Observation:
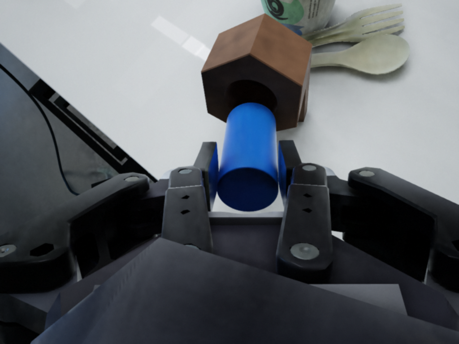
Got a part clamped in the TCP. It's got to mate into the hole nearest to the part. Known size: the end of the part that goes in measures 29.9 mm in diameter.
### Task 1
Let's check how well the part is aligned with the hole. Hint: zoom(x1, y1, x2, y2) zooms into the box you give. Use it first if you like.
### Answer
zoom(140, 40, 350, 250)
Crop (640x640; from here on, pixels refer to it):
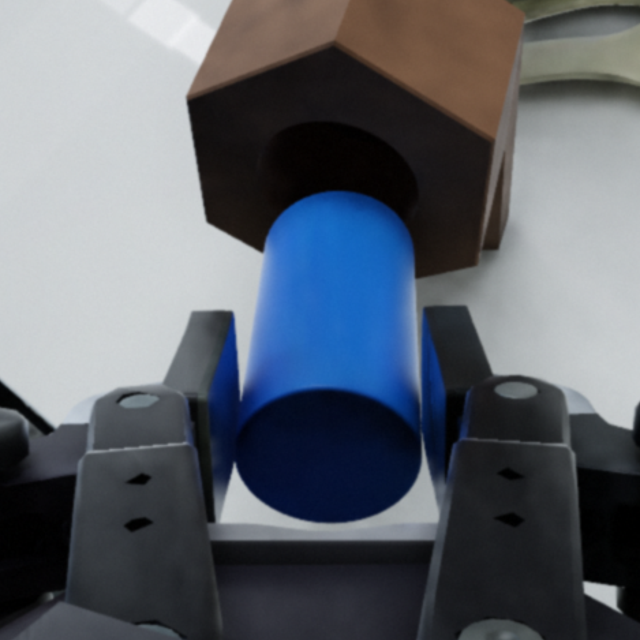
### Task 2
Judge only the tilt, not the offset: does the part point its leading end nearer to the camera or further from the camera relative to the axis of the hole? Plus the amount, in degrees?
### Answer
further, 18°
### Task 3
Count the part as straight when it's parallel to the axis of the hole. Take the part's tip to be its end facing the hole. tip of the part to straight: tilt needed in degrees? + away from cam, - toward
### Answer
-18°
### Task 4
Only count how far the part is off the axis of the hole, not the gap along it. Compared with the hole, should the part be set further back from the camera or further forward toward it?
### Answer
Further forward
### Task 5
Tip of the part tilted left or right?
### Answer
Left
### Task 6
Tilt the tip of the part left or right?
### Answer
Right
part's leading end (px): x=338, y=256
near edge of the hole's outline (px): x=355, y=126
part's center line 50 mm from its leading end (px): x=331, y=420
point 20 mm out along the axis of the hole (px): x=311, y=261
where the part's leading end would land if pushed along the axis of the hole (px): x=349, y=224
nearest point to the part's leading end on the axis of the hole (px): x=325, y=218
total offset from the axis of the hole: 10 mm
